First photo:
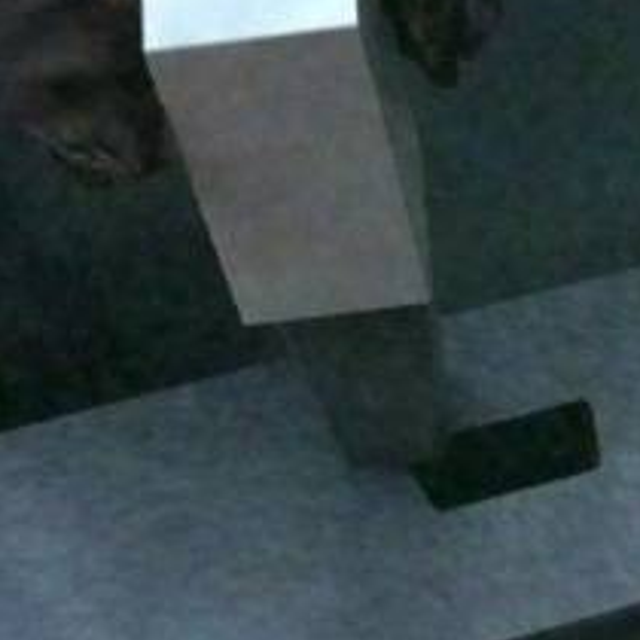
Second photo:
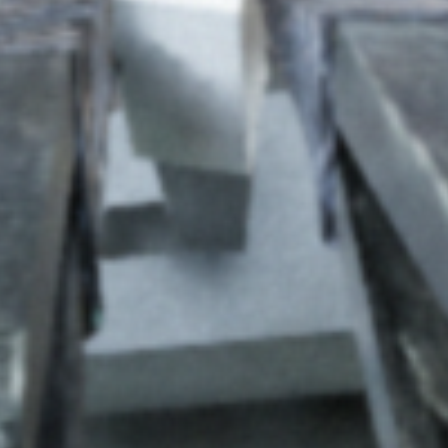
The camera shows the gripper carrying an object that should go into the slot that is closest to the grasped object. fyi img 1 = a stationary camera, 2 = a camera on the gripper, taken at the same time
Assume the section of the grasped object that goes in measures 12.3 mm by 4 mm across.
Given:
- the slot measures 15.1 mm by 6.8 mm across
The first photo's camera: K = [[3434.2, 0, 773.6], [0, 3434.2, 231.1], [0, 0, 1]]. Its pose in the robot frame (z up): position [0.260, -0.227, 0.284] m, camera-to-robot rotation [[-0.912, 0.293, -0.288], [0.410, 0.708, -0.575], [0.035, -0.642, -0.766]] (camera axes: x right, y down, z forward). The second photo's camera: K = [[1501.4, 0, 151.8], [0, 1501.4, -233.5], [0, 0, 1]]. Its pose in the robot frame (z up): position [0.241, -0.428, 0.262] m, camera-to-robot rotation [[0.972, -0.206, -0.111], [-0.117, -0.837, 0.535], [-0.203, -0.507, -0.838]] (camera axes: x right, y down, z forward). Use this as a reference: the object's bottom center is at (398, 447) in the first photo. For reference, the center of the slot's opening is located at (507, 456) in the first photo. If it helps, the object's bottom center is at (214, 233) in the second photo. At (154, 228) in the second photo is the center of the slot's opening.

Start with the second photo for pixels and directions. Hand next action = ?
Swing the object's rear end 7° left and 8° toward the bottom of the picture, pivoting on its bottom. Turn it 13° counterclockwise, as seen from its rear end. Move the object 8.0 mm left and 1.6 mm toward the top of the picture. Then slide it straight in.
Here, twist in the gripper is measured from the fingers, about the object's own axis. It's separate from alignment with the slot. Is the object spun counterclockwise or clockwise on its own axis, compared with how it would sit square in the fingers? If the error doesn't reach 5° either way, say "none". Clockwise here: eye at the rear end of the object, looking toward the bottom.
Clockwise
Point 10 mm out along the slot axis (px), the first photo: (503, 376)
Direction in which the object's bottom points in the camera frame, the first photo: [0.04, 0.50, 0.87]
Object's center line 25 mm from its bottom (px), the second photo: (203, 144)
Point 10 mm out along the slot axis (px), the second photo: (138, 207)
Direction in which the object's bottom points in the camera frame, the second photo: [0.08, 0.64, 0.77]
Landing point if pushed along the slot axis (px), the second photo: (216, 237)
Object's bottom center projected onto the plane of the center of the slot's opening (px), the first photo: (399, 463)
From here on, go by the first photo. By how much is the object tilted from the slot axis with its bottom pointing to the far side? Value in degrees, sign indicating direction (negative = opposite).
10
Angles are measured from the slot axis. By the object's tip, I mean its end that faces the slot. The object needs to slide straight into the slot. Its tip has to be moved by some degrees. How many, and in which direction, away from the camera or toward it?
10 degrees, toward the camera.
